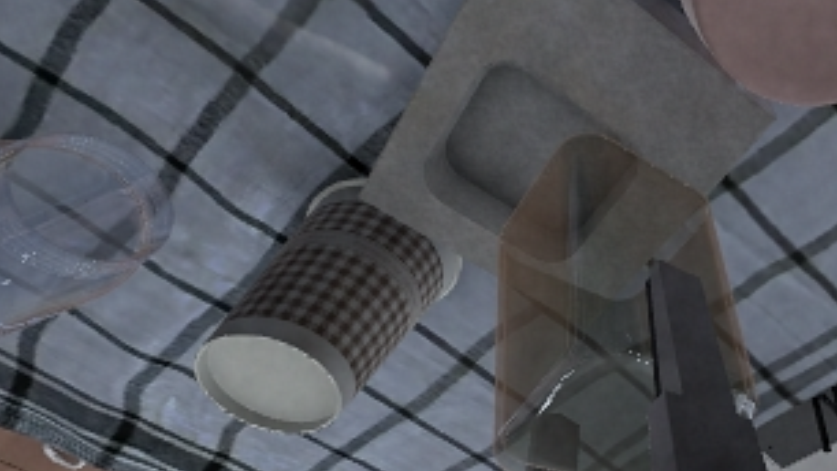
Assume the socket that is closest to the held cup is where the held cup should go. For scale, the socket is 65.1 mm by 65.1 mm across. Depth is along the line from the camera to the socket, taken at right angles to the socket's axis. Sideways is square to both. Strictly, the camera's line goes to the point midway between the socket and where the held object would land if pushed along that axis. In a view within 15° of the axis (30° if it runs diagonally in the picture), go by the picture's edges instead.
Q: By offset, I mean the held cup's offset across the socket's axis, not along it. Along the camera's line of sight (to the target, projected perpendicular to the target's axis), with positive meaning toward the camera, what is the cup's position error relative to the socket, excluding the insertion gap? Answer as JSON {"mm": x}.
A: {"mm": -5}

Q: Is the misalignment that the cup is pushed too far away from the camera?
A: Yes

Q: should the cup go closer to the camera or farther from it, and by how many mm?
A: closer to the camera, 5 mm

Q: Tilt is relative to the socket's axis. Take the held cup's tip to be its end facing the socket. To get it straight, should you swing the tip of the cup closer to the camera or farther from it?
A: farther

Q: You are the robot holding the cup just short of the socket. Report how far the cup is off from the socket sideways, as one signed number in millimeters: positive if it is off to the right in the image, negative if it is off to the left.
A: +33 mm

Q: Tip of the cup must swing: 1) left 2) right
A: 2

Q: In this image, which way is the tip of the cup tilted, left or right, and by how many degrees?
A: Left, 12 degrees
